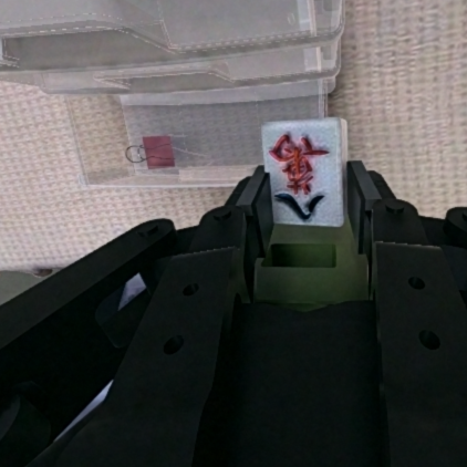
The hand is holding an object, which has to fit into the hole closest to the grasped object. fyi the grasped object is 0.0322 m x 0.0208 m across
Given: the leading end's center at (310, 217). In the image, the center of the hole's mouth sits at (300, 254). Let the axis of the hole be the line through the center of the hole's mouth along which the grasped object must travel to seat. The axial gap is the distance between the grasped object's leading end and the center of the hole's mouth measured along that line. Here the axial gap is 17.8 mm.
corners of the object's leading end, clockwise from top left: (268, 224), (286, 209), (349, 211), (342, 228)
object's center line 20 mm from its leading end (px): (308, 173)
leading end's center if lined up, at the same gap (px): (298, 218)
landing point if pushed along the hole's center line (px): (312, 253)

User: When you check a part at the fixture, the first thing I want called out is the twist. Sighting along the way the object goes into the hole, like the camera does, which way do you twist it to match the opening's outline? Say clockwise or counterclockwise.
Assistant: counterclockwise

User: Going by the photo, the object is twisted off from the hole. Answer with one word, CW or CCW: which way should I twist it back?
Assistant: CCW

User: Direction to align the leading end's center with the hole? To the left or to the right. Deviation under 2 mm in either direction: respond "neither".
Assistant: left

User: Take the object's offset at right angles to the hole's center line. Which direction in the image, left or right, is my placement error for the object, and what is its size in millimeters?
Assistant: Right, 5.4 mm

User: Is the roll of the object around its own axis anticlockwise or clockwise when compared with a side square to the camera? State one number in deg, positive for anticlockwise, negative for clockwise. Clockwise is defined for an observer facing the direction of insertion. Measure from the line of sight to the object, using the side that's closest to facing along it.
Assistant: -16.7

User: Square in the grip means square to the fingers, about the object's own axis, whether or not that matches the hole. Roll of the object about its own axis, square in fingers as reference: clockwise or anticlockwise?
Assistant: clockwise
